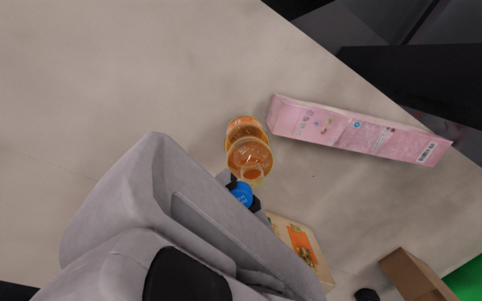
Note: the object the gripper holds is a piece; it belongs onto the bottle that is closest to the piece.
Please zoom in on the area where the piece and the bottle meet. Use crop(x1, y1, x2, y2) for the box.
crop(180, 140, 280, 240)
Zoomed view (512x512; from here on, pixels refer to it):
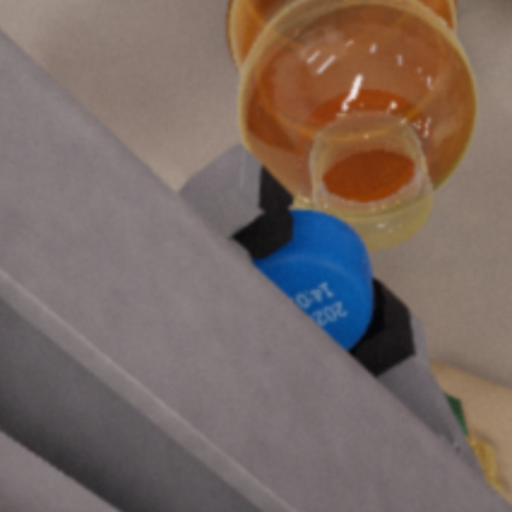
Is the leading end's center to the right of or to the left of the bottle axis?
Left
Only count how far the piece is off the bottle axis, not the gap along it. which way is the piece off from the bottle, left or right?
left
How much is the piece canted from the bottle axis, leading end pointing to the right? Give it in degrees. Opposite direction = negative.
1
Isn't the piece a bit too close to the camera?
No
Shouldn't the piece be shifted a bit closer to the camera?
Yes
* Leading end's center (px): [299, 266]
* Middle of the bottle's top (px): [370, 185]
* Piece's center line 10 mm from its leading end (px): [300, 299]
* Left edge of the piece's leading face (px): [230, 273]
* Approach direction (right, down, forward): [-0.05, -0.45, 0.89]
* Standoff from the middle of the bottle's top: 21.0 mm
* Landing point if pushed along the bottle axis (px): [295, 204]
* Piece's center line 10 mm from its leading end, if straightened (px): [301, 299]
